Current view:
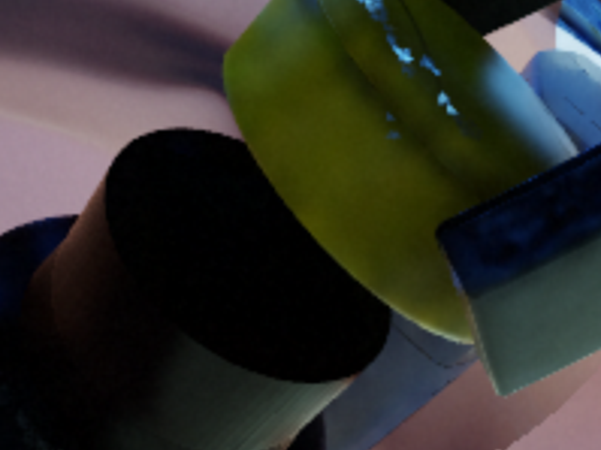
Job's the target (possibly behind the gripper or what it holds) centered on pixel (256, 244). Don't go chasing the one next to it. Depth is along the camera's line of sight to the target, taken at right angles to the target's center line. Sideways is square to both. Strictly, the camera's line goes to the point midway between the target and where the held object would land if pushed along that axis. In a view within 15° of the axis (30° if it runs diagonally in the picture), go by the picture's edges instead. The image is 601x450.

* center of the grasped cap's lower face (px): [374, 182]
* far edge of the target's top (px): [313, 181]
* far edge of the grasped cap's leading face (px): [402, 134]
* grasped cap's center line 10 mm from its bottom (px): [445, 116]
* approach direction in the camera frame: [-0.50, 0.76, 0.41]
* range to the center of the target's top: 8.3 cm
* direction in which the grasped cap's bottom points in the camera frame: [-0.65, 0.70, 0.30]
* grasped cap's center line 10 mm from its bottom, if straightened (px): [432, 111]
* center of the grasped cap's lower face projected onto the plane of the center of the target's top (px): [333, 231]
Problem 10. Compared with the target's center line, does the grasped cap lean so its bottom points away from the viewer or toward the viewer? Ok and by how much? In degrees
9° toward
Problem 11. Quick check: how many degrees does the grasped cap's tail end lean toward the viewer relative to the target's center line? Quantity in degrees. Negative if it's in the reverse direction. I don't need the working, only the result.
-9
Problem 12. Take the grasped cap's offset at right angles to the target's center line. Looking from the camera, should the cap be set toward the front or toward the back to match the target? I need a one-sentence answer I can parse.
It should be set toward the front.
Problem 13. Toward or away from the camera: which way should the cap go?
Toward the camera
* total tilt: 12°
